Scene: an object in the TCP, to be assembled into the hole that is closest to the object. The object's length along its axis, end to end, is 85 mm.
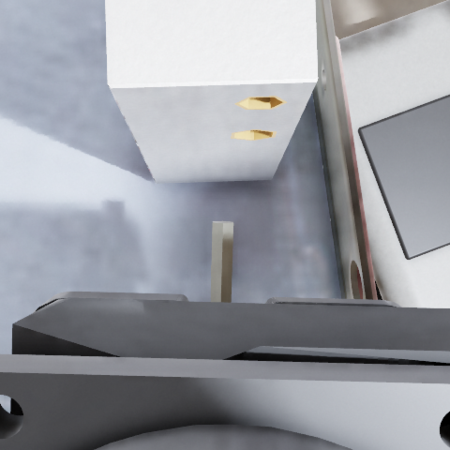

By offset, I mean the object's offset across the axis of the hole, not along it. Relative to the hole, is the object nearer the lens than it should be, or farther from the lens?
Farther

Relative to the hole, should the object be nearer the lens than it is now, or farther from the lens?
Nearer
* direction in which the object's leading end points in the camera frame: [0.04, -0.98, -0.19]
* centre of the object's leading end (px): (223, 222)
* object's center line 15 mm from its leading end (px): (220, 288)

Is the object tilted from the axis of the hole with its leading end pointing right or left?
right

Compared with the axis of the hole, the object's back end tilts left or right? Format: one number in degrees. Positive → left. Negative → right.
5
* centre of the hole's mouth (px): (253, 135)
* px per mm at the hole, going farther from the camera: 1.1

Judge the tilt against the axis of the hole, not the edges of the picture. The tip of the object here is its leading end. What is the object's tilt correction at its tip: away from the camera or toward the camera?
The tip needs 12° away from the camera.

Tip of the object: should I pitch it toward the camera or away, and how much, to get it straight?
Away, 12°
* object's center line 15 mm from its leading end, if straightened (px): (225, 289)
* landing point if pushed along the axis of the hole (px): (220, 137)
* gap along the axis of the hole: 18.8 mm
